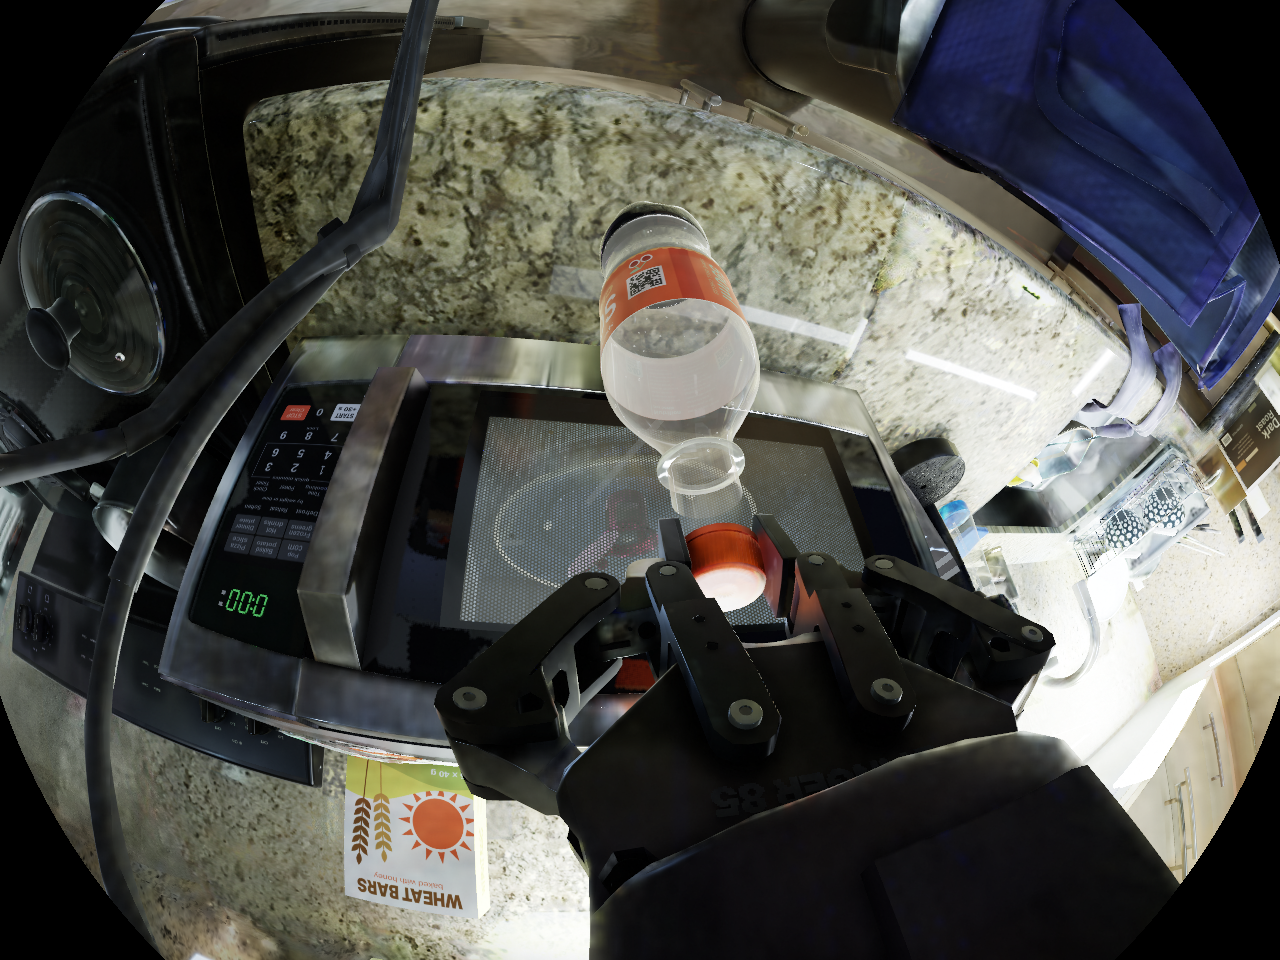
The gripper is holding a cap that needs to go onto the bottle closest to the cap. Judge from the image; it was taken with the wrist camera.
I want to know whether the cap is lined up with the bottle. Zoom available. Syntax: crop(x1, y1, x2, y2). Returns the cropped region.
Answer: crop(590, 370, 840, 620)
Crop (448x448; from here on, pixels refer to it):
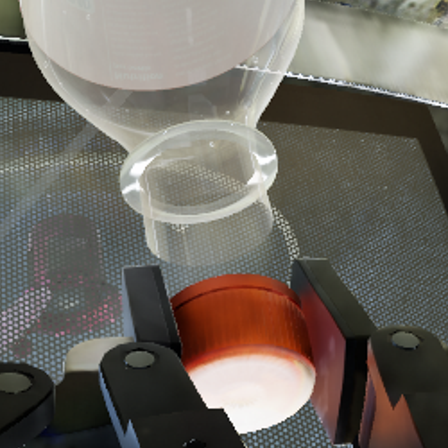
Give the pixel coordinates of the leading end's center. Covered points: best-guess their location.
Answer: (229, 324)
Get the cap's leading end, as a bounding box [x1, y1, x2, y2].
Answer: [154, 273, 303, 369]
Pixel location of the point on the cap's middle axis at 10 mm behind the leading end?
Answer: (236, 365)
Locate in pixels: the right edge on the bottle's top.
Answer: (278, 163)
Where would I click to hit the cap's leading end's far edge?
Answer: (236, 367)
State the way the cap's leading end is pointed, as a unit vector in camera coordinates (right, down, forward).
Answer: [-0.01, -0.67, 0.74]
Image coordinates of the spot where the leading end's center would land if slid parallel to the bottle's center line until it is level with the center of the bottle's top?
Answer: (206, 204)
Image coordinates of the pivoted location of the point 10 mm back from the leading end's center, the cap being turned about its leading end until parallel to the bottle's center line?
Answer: (237, 370)
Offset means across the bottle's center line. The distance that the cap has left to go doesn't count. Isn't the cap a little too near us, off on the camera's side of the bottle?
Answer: No
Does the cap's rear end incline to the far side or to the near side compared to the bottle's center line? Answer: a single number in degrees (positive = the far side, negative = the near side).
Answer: -12
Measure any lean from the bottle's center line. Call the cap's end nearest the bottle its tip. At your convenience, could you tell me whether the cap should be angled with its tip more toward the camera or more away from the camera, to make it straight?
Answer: Toward
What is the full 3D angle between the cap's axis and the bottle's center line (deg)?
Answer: 12
